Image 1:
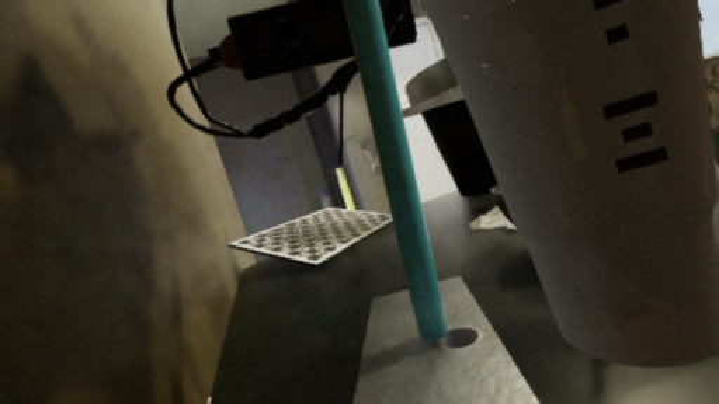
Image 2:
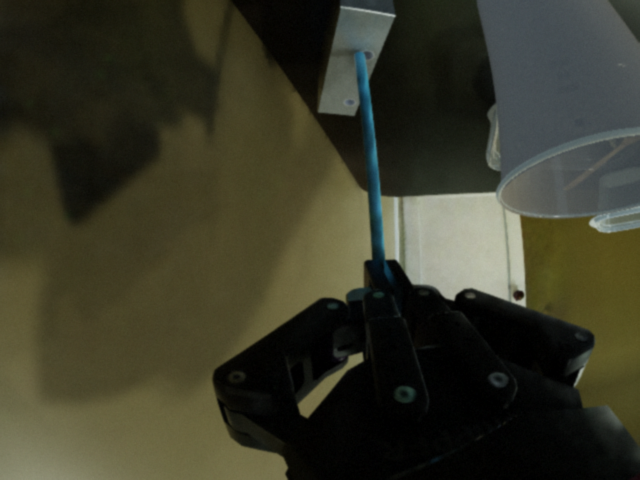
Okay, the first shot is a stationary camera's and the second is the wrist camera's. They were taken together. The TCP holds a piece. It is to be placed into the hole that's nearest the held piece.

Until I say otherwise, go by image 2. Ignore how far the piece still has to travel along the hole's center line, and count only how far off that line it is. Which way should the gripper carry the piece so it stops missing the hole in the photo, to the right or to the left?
It should carry it to the right.
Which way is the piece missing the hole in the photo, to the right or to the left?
It's missing it to the left.
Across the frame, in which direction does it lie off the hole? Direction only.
left
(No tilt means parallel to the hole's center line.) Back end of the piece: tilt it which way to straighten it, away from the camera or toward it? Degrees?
Toward the camera, 5°
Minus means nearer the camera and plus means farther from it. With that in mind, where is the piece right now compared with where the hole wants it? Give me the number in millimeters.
-3.0 mm
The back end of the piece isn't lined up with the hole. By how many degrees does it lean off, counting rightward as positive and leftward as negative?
+3°
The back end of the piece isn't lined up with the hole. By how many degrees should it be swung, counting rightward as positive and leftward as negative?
-3°
